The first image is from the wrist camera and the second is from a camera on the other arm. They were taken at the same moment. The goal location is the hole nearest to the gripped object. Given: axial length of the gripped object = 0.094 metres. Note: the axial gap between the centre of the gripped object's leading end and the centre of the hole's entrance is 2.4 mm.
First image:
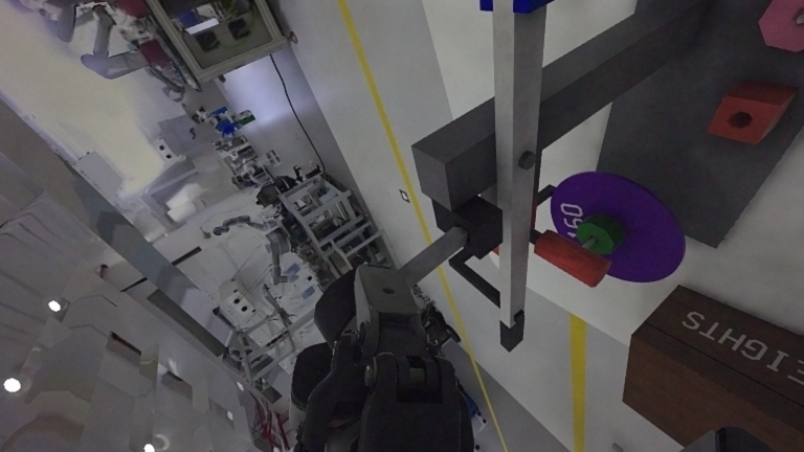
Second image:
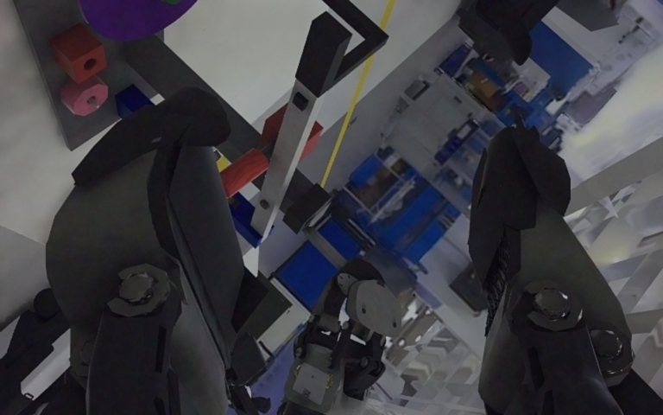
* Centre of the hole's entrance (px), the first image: [462, 233]
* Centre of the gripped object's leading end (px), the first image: [464, 231]
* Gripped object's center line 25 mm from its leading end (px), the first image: [431, 257]
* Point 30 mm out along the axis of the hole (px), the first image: [423, 261]
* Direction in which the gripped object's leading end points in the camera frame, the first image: [0.78, -0.56, 0.29]
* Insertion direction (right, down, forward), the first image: [0.80, -0.54, 0.28]
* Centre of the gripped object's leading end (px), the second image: [306, 228]
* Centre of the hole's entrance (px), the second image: [309, 220]
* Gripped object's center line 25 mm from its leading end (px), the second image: [324, 247]
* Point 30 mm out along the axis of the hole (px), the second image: [332, 242]
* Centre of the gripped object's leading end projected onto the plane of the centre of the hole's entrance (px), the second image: [304, 226]
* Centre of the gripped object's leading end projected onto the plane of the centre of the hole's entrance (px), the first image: [467, 229]

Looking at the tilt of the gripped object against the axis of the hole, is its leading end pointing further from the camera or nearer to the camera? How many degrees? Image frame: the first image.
0°

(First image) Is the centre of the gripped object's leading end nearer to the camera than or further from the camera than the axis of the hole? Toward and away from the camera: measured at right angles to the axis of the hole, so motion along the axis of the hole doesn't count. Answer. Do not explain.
Nearer

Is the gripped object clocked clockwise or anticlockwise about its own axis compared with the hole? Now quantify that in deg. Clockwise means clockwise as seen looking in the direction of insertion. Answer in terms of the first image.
Unclear from this view: probably between 25° clockwise and 3° anticlockwise. A closer look or another angle would help.

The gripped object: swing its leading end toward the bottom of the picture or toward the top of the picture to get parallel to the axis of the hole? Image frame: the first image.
Down

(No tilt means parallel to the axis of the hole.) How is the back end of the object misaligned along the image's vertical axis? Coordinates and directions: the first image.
Tilted down

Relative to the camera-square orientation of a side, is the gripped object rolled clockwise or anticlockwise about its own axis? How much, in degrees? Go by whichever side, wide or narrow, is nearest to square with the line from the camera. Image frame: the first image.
Can't tell exactly from this view: somewhere between 3° anticlockwise and 34° anticlockwise. I'd look again from closer, or from another side.
